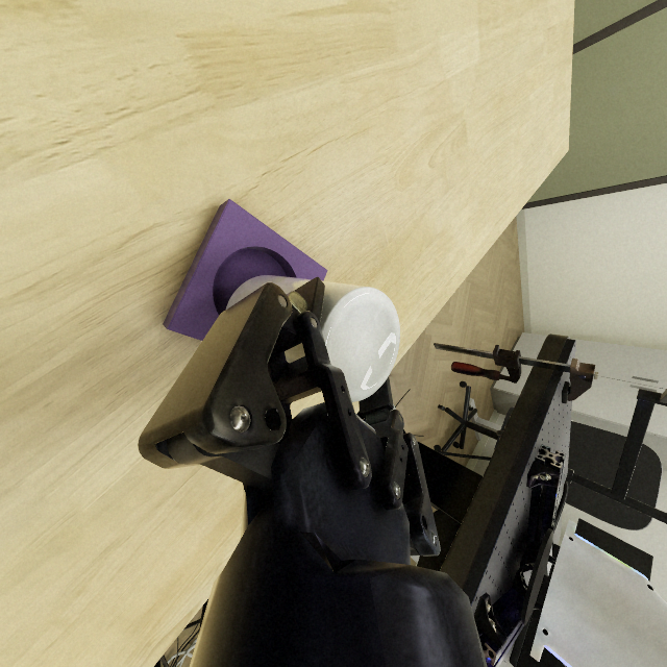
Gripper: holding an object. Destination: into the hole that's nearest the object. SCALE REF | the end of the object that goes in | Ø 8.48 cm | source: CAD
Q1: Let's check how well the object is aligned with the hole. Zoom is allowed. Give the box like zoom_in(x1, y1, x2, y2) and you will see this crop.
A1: zoom_in(160, 210, 400, 450)
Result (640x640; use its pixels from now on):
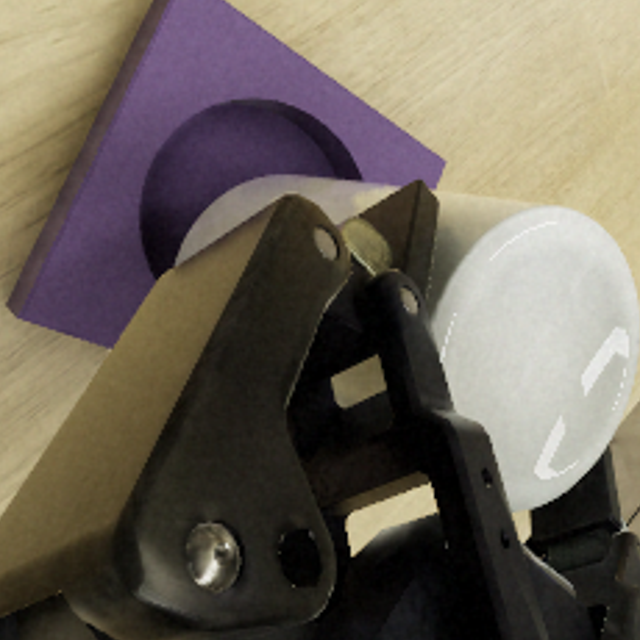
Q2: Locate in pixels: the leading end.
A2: (290, 294)
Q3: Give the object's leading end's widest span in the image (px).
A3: 236 px
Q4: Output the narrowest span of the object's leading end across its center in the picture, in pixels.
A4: 216 px
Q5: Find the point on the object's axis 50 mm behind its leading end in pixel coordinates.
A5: (363, 314)
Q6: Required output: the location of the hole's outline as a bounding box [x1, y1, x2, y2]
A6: [140, 98, 370, 341]
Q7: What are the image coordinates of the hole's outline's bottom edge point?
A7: (245, 341)
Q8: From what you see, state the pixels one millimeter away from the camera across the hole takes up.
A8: 2.7
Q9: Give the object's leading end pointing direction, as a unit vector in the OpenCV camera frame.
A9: [-0.64, -0.16, 0.75]
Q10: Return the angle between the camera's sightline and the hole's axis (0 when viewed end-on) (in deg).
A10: 23.5 degrees
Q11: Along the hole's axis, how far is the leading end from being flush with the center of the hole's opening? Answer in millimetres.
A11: 8 mm
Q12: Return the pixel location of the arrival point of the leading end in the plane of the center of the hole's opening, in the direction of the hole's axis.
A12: (281, 291)
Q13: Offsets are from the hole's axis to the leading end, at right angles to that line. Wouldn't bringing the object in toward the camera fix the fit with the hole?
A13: Yes
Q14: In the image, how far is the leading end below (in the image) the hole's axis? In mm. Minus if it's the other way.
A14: 23
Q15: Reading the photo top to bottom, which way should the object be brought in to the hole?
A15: Toward the top
